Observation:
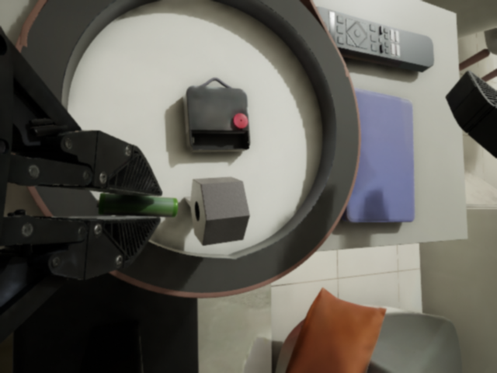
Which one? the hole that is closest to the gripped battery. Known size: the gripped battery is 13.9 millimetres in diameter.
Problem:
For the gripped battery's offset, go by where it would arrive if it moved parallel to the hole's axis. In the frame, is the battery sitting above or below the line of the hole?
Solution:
Above
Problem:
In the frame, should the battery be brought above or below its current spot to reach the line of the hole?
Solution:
Below
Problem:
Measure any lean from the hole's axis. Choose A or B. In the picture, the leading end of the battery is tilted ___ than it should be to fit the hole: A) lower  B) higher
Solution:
A
